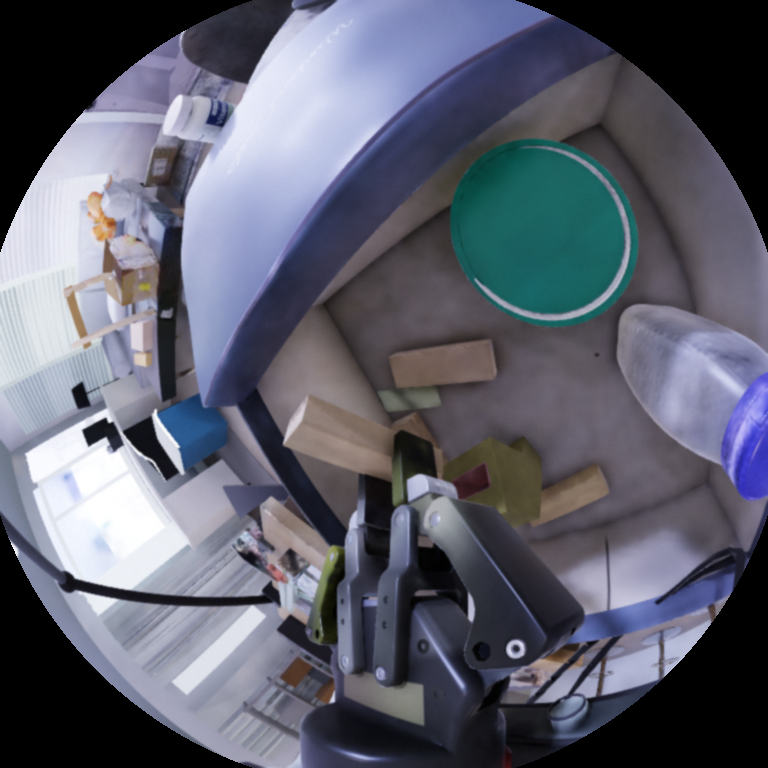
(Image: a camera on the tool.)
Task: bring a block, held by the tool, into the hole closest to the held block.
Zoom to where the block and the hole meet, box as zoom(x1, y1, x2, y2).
zoom(240, 310, 560, 630)
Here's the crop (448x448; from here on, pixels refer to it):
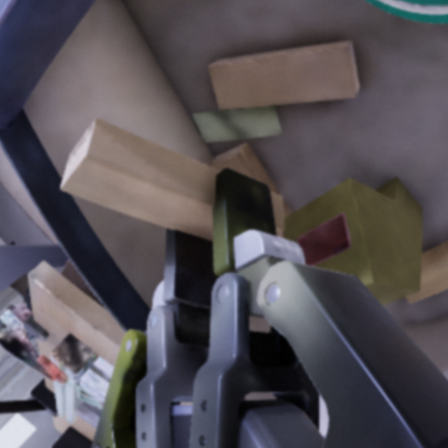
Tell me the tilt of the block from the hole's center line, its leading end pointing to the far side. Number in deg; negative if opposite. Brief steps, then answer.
If it were straight, the block would be seen about 51° from end-on
It's seen about 52° from end-on
Its rear end leans 52 - 51 = 1° to the far side, so its leading end points to the near side
=> -1
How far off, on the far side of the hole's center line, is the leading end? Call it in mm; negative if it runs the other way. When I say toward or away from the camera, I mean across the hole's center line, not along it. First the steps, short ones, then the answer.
Leading end at (261, 224), hole at (322, 242)
Gap along the axis ≈ 31.7 mm
Pushed straight in, it lands at (314, 241)
Its miss has a component of 8.1 px to the far side
Scale that way ≈ 1.67 px/mm
Offset = 8.1 / 1.67 = 4.9 mm
=> +4.9
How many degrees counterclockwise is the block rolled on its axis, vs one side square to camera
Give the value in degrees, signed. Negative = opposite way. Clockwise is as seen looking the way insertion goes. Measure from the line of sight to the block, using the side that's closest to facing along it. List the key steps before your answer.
Across its leading end, its midline runs from (261, 207) to (262, 241)
Square to the camera, that would run from (267, 206) to (255, 241)
So it's rolled about 32° counterclockwise
=> +32
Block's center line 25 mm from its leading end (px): (209, 206)
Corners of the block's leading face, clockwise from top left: (241, 218), (283, 195), (285, 230), (241, 250)
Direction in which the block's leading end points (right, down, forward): [0.83, 0.41, 0.39]
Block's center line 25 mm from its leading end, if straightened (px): (209, 206)
